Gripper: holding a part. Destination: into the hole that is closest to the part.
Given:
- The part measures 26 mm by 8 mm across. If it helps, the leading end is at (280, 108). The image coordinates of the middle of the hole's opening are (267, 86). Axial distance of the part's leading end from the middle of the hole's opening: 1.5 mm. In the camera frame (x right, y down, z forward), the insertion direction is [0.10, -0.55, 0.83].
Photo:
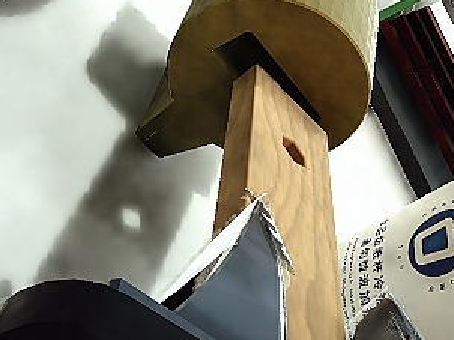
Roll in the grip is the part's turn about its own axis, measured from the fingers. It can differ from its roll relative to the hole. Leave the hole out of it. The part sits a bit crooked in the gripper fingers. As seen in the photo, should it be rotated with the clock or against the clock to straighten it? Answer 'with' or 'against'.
against
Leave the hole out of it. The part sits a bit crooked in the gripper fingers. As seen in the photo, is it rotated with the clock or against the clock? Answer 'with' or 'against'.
with
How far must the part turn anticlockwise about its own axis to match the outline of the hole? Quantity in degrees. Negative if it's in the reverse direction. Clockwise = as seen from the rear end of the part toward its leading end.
-6
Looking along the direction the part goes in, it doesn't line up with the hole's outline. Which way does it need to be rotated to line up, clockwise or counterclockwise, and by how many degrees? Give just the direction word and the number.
clockwise 6
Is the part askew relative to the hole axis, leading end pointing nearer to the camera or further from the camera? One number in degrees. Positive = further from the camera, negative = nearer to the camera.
12
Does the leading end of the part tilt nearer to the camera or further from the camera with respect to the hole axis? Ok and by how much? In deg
further, 12 degrees
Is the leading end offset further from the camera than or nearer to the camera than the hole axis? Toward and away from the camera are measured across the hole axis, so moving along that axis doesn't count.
further
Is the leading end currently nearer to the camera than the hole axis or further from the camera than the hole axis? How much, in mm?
further, 4.4 mm
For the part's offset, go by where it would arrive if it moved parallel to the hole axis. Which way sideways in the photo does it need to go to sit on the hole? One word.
left
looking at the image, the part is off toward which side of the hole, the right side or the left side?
the right side
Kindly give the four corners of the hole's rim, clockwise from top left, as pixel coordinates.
(209, 51), (249, 29), (322, 119), (284, 137)
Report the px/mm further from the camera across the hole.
3.3
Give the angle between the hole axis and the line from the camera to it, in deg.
38 degrees
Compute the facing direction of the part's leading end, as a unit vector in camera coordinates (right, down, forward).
[-0.06, -0.41, 0.91]
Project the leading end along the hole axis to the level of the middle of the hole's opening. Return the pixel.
(281, 104)
